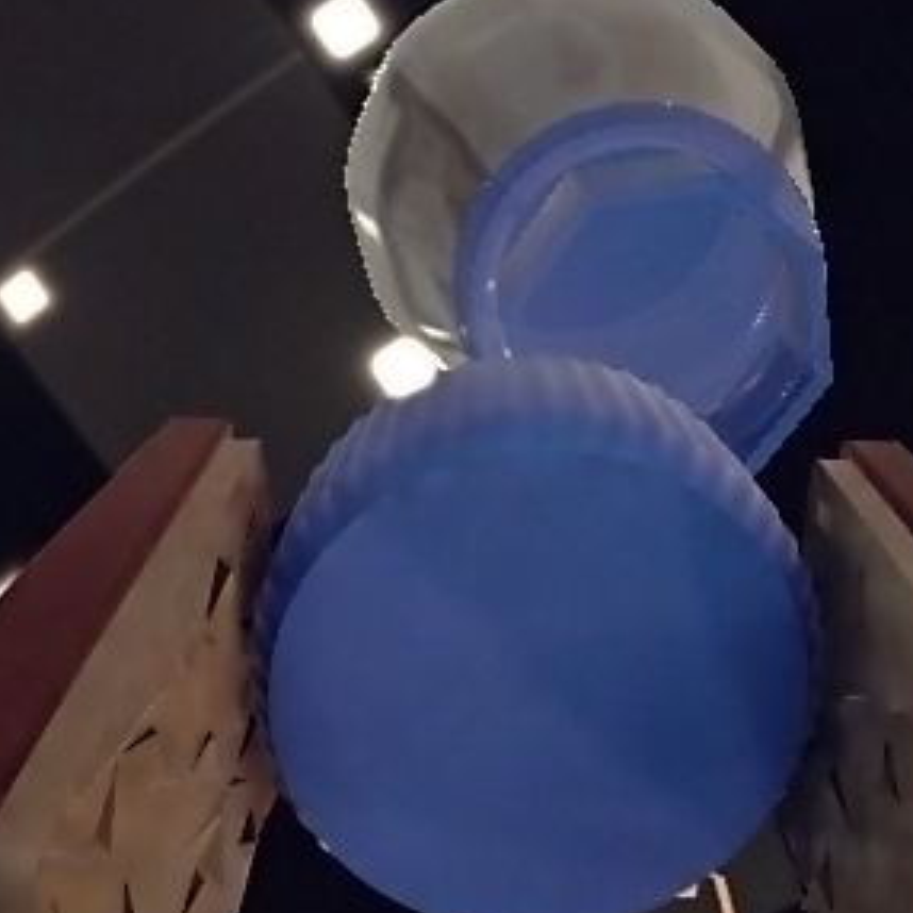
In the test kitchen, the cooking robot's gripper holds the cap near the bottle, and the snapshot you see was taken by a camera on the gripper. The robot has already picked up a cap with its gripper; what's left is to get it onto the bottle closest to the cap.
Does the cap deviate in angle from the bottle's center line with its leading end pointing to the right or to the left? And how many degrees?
left, 2°
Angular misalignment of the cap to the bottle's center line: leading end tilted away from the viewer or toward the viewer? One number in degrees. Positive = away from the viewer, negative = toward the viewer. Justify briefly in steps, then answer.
Leading end at (527, 597)
10 mm back along its center line: (535, 665)
If it were straight, that would be at (534, 681)
The difference has a component of 15.0 px toward the viewer
At about 15.98 px/mm, that's 15.0 / 15.98 = 0.9 mm
Its back end leans asin(0.9 / 10) = 5° that way, so its leading end points away from the viewer
Answer: 5
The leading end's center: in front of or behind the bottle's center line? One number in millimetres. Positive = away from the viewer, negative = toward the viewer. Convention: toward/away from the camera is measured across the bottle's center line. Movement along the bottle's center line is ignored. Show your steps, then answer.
Leading end at (527, 597), bottle at (672, 341)
Gap along the axis ≈ 17.0 mm
Pushed straight on, it lands at (519, 493)
Its miss has a component of 104.6 px away from the viewer
Scale that way ≈ 12.98 px/mm
Offset = 104.6 / 12.98 = 8.1 mm
Answer: 8.1
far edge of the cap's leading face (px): (590, 800)
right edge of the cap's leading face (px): (764, 528)
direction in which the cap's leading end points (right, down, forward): [0.02, -0.27, 0.96]
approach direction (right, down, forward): [0.02, -0.36, 0.93]
